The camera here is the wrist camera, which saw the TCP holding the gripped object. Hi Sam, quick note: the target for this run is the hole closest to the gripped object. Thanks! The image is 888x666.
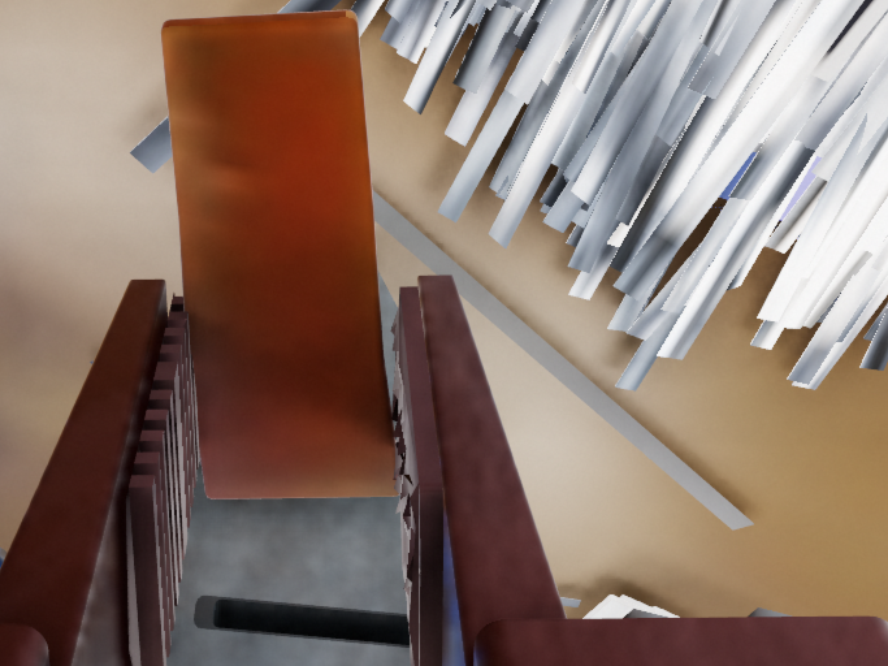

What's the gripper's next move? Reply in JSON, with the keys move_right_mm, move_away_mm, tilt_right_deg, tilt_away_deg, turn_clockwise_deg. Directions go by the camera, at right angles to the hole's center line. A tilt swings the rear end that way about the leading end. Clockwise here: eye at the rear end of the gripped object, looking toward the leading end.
{"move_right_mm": 3.1, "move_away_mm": -9.2, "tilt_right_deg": 7, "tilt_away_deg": 0, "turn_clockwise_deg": 2}
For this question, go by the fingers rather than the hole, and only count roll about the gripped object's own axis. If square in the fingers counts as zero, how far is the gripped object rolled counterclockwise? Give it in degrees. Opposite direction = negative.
-1.3
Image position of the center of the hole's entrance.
[317, 622]
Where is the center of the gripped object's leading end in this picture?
[303, 492]
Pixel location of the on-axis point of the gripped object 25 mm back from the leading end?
[288, 336]
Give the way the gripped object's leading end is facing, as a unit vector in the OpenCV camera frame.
[0.07, 0.79, 0.62]
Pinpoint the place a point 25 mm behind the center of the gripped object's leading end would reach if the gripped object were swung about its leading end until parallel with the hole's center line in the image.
[318, 337]
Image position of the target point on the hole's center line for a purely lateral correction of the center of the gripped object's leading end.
[324, 558]
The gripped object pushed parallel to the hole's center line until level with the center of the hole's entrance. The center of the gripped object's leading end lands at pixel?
[297, 557]
